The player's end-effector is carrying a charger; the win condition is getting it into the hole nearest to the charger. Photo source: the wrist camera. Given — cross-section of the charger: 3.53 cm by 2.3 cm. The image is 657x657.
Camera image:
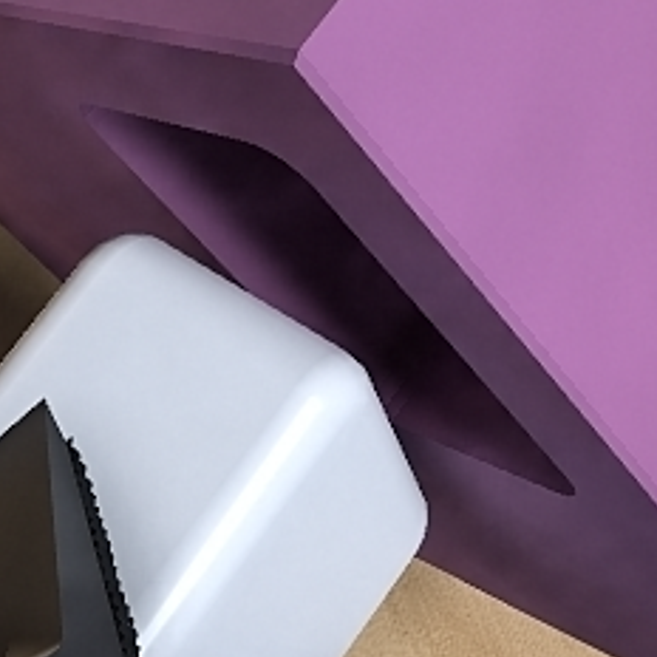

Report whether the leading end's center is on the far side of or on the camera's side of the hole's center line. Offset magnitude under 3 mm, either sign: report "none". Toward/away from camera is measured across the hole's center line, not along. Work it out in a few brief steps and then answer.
Leading end at (297, 367), hole at (329, 303)
Gap along the axis ≈ 1.9 mm
Pushed straight in, it lands at (312, 347)
Its miss has a component of 45.6 px away from the camera
Scale that way ≈ 3.19 px/mm
Offset = 45.6 / 3.19 = 14.3 mm
Answer: far side
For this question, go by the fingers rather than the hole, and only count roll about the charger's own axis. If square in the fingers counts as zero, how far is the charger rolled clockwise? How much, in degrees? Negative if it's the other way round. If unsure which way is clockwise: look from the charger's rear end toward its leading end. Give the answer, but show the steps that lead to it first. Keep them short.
Across its leading end, its midline runs from (189, 301) to (412, 438)
Square in the fingers, that would run from (214, 331) to (391, 408)
So it's rolled about 25° clockwise
Answer: 25
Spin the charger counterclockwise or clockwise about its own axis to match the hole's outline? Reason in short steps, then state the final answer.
Across its leading end, its midline runs from (189, 301) to (412, 438)
Matched to the hole, that would run from (219, 335) to (386, 403)
So it's rolled about 29° clockwise
Answer: counterclockwise
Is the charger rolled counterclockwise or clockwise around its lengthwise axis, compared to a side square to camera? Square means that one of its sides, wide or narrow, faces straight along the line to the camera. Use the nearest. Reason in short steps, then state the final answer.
Across its leading end, its midline runs from (189, 301) to (412, 438)
Square to the camera, that would run from (183, 283) to (411, 452)
So it's rolled about 24° counterclockwise
Answer: counterclockwise
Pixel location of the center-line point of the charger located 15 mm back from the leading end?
(179, 526)
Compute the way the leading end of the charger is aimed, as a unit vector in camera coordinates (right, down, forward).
[0.59, -0.78, 0.21]
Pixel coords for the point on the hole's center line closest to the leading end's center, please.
(313, 325)
